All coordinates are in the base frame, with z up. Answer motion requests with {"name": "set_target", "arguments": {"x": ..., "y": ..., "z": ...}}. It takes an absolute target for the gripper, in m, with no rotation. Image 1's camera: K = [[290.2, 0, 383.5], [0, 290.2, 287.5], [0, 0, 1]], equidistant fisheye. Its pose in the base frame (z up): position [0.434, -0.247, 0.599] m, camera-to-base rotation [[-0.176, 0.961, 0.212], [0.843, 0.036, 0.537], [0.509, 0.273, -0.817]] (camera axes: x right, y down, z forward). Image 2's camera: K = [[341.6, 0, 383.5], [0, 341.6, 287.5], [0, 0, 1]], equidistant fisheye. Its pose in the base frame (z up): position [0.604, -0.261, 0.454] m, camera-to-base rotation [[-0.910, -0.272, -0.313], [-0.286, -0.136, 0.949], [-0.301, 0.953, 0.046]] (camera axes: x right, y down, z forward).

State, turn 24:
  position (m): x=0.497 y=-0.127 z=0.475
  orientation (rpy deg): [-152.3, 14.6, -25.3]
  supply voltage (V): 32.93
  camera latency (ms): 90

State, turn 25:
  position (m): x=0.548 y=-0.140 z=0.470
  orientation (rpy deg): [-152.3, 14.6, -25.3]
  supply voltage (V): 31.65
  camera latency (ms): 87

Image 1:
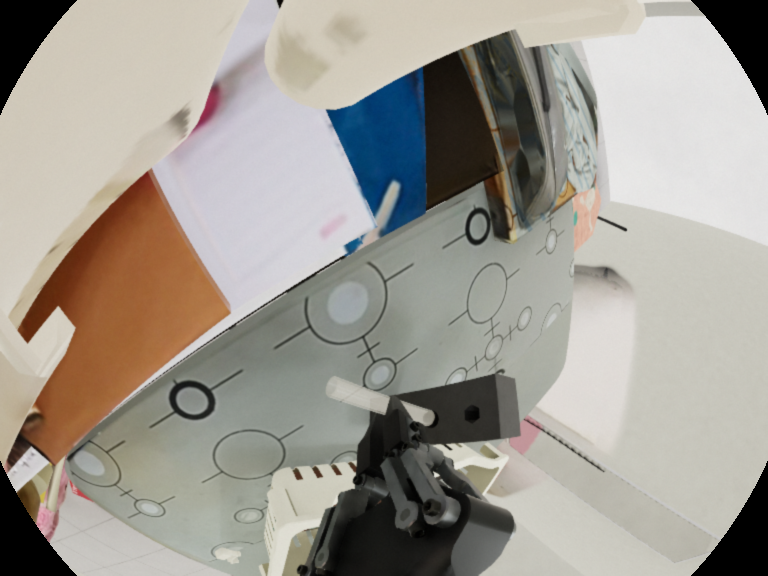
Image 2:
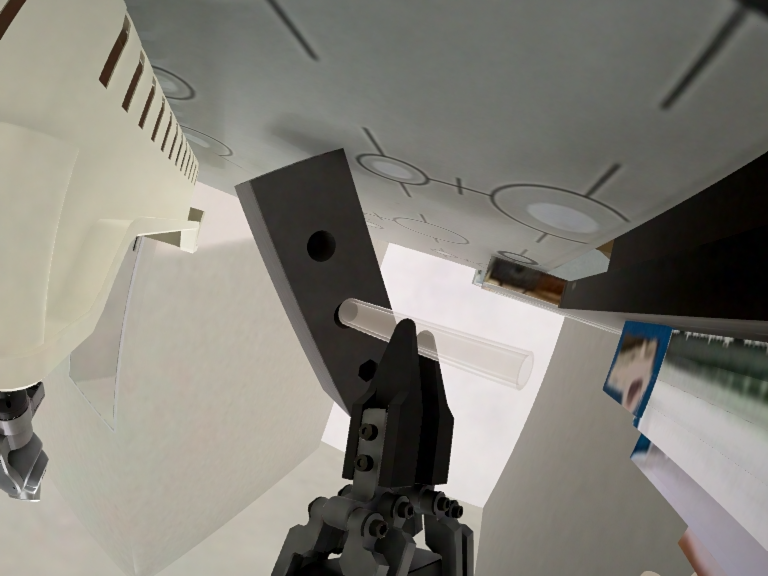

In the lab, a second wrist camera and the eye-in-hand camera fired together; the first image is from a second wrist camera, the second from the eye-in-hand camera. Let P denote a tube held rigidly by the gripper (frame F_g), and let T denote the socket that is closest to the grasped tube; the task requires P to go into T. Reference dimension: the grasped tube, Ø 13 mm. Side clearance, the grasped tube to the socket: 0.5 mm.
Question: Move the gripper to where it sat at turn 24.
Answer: {"name": "set_target", "arguments": {"x": 0.497, "y": -0.127, "z": 0.475}}
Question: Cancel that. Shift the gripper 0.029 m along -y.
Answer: {"name": "set_target", "arguments": {"x": 0.548, "y": -0.169, "z": 0.470}}
